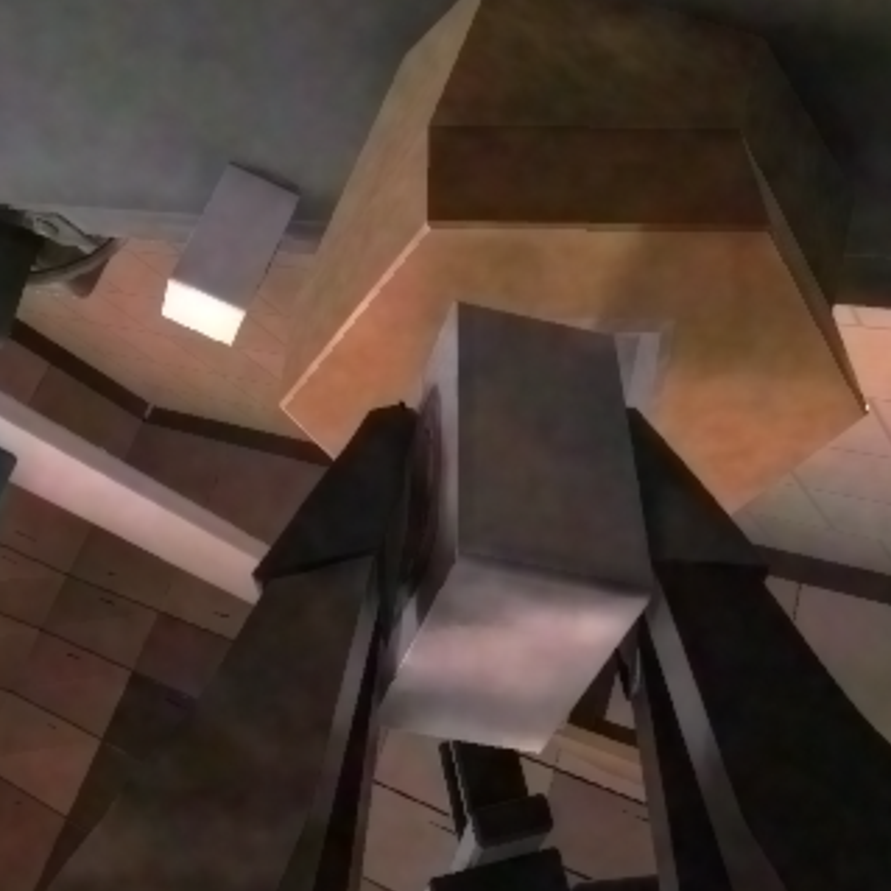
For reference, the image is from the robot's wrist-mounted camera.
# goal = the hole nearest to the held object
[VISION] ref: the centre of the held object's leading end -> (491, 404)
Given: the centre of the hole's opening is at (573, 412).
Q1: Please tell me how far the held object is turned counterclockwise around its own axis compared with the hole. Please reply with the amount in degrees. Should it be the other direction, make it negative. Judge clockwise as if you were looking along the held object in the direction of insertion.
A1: -15.5

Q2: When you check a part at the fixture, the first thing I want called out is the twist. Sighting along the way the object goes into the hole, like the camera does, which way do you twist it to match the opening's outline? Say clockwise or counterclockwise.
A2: counterclockwise

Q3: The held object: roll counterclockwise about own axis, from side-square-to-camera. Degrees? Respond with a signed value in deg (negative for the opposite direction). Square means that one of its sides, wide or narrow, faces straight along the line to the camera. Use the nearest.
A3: -19.2

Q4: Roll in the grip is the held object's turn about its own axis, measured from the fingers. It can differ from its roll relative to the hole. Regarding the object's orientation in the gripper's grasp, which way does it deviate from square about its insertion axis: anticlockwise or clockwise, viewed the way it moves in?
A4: Clockwise

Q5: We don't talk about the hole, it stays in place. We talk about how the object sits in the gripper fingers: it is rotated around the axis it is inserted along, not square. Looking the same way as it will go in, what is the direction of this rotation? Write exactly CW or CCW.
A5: CW

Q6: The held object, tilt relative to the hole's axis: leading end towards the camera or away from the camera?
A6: away

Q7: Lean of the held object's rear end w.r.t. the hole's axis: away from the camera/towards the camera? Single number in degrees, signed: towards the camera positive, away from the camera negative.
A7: 3.0

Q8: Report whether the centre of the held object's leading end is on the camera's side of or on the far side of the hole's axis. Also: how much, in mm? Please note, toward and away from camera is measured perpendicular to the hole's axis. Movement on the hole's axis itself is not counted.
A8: 23.5 mm to the camera's side

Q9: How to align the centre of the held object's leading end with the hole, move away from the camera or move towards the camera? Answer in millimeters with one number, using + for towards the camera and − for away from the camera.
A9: -23.5
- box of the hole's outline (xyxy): [493, 330, 664, 483]
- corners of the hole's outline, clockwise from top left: (505, 330), (664, 332), (632, 483), (493, 481)
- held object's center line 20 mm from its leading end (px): (495, 533)
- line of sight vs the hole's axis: 53.2°
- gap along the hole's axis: 15.4 mm
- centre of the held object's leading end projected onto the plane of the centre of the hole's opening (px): (487, 318)
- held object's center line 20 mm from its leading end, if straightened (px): (497, 538)
